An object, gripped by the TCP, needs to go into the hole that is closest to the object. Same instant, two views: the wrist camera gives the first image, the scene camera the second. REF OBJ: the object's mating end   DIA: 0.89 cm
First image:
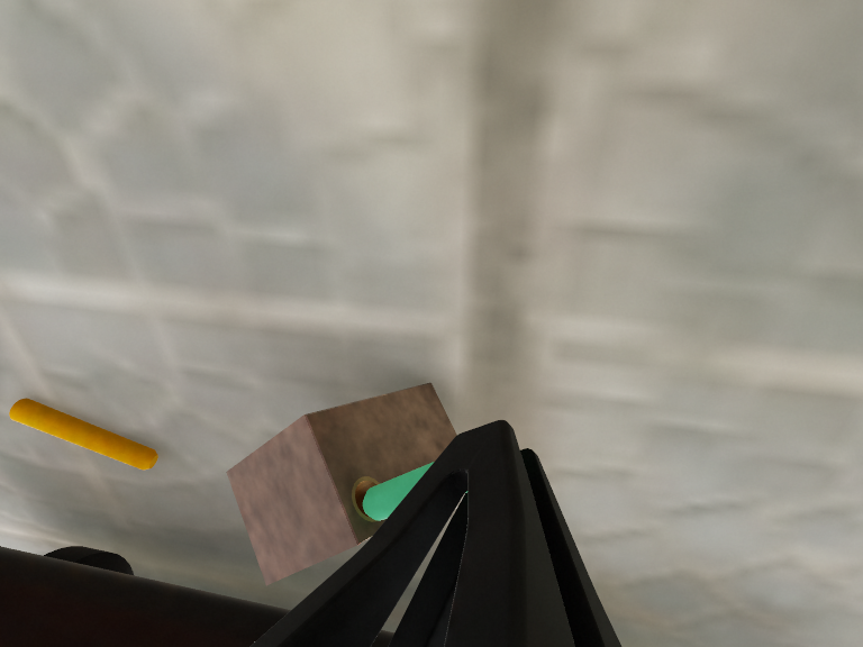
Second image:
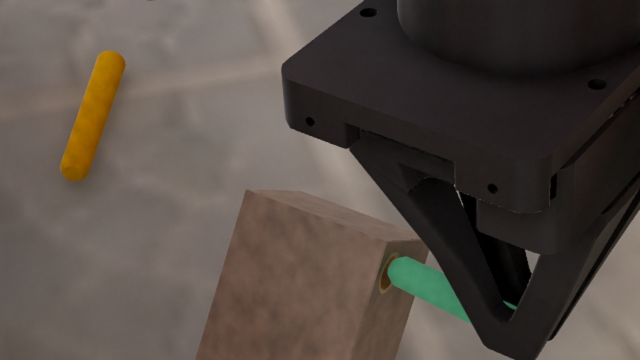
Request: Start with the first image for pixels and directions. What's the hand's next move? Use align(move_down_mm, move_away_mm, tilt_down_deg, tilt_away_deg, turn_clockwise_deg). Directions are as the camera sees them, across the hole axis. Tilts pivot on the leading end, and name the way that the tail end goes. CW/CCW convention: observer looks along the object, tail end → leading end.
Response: align(-1.7, 2.1, -5, -4, 0)

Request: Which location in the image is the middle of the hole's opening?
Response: [369, 498]

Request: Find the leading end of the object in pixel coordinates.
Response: [369, 506]

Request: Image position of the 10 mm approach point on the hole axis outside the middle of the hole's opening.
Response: [394, 486]

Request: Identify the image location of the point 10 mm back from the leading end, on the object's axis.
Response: [397, 495]

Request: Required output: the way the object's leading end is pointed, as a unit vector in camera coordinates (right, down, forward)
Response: [-0.76, 0.43, 0.48]

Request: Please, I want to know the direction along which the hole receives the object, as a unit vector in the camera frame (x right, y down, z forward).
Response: [-0.69, 0.50, 0.52]

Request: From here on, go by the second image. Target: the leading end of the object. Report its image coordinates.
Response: [392, 267]

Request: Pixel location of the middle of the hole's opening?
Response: [389, 272]

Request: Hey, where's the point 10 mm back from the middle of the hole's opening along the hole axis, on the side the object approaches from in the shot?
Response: [421, 285]

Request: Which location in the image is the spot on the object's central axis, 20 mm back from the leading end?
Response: [455, 297]

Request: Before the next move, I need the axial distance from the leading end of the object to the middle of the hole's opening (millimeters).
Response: 1.1 mm

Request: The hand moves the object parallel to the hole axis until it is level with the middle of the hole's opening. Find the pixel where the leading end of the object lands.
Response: [389, 265]

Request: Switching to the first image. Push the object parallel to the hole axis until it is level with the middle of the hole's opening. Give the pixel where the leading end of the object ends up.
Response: [367, 507]

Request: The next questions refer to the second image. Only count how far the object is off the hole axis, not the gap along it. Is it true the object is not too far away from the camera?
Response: Yes

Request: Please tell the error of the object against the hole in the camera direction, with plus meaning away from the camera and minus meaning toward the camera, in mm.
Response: -2.0 mm
